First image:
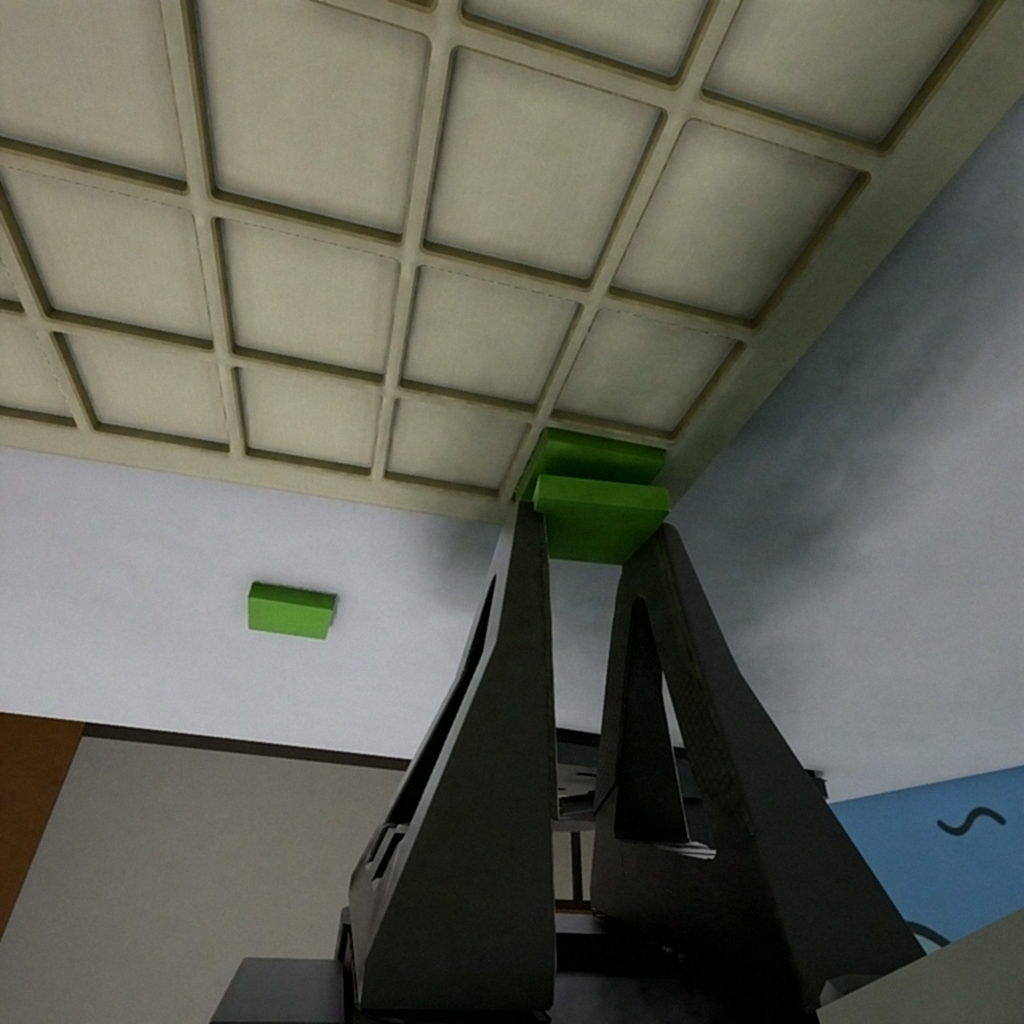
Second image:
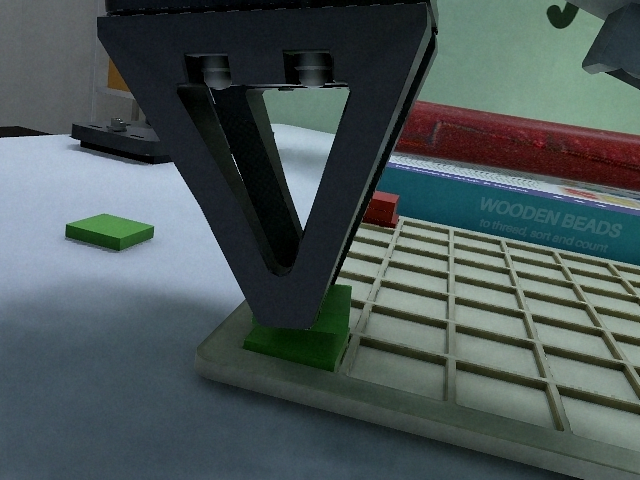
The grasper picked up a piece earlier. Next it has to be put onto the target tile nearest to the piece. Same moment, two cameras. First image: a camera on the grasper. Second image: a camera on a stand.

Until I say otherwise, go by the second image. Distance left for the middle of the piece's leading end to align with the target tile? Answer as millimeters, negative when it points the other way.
0.1
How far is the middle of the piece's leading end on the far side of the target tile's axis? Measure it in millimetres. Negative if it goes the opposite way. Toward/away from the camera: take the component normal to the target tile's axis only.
-0.2
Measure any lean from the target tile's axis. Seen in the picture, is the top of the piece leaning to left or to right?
left
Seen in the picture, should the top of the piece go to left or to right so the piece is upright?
right
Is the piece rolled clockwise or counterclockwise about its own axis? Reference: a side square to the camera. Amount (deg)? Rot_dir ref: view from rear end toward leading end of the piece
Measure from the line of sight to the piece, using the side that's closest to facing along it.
clockwise, 4°
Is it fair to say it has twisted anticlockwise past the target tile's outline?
Yes
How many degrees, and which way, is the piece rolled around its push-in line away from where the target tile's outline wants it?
8° counterclockwise.
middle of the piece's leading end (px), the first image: (589, 512)
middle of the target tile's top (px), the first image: (586, 488)
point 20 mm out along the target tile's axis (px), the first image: (591, 570)
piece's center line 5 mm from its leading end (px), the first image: (589, 534)
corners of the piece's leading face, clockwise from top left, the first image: (539, 473), (668, 487), (630, 545), (521, 534)
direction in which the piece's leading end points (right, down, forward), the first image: [0.05, -0.86, 0.50]
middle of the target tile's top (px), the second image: (300, 333)
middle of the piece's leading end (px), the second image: (304, 312)
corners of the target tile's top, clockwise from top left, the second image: (270, 307), (351, 327), (335, 363), (242, 339)
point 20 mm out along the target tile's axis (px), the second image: (311, 266)
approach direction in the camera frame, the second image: [-0.16, 0.95, 0.27]
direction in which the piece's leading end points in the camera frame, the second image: [-0.09, 0.97, 0.24]
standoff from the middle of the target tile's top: 6.4 mm
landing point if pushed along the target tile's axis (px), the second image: (300, 333)
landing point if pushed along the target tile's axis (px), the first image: (587, 488)
